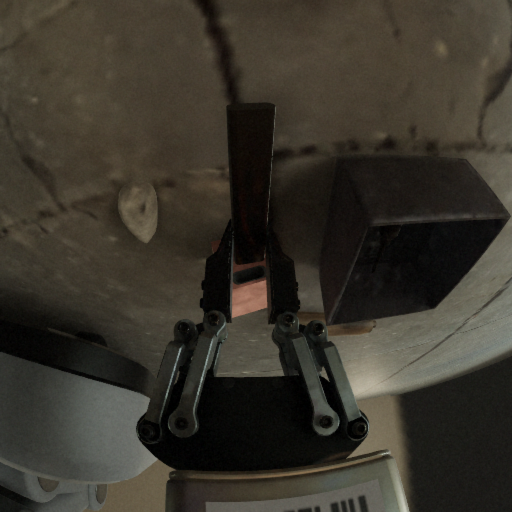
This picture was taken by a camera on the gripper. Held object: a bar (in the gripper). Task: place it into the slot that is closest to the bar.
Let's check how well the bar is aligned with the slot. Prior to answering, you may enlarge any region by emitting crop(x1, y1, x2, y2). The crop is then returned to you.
crop(170, 150, 330, 310)
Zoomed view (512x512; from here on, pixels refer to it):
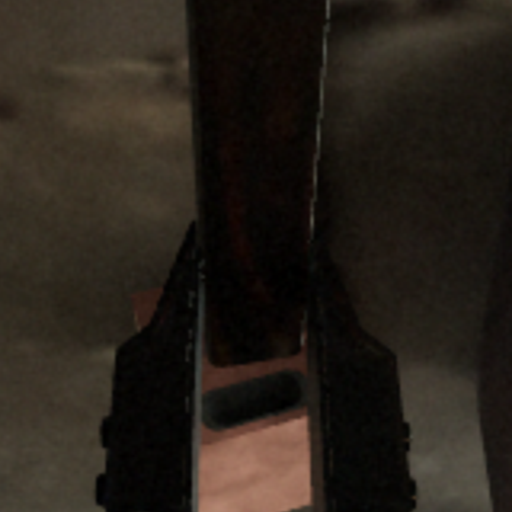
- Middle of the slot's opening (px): (254,399)
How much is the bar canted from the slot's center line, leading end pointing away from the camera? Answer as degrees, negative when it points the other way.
-1
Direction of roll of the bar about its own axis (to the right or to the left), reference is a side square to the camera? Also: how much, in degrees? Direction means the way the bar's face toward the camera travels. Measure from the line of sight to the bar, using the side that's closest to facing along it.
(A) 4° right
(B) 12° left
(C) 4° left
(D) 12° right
D
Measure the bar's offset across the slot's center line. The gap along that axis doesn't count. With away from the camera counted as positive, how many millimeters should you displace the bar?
-4.2 mm
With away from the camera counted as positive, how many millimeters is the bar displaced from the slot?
4.2 mm
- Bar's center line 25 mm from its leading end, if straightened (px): (253,265)
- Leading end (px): (254,347)
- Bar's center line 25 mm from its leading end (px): (254,263)
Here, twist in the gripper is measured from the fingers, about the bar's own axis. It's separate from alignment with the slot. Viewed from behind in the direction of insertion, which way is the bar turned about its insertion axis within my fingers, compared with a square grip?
Anticlockwise
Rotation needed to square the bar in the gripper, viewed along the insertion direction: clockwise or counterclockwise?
Clockwise
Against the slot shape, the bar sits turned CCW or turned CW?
CW
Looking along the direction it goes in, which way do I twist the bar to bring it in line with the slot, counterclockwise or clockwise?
Twist it 6° counterclockwise.
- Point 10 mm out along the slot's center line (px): (254,373)
